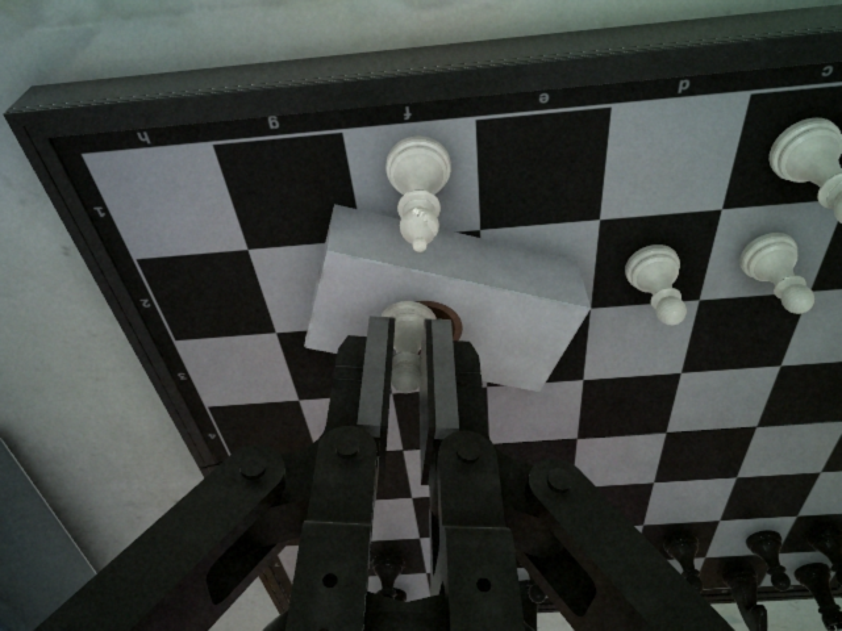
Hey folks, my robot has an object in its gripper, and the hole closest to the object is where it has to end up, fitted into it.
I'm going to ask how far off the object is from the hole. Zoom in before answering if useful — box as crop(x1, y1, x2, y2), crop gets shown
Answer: crop(330, 240, 510, 420)
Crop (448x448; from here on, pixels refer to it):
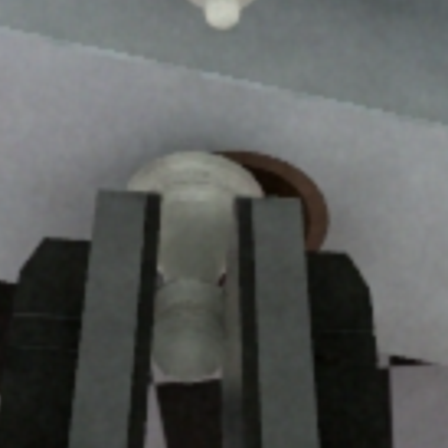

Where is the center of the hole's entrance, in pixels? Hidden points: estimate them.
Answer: (233, 223)

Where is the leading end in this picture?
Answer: (194, 202)

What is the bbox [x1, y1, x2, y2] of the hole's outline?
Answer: [156, 165, 310, 277]

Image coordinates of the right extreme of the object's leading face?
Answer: (264, 202)

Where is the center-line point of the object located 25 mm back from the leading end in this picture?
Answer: (188, 366)

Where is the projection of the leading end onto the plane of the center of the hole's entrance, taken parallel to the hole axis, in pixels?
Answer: (194, 187)

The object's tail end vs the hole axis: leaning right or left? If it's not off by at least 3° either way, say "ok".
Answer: ok

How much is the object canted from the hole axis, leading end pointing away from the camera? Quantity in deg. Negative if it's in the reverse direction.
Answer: 1

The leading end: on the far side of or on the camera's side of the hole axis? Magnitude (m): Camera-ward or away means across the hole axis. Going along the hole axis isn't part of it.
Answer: camera's side, 0.0057 m

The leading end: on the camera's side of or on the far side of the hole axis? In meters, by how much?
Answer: camera's side, 0.0057 m

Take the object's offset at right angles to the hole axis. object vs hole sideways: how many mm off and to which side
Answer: 4.6 mm, left

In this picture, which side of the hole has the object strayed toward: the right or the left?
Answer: It has strayed toward the left.
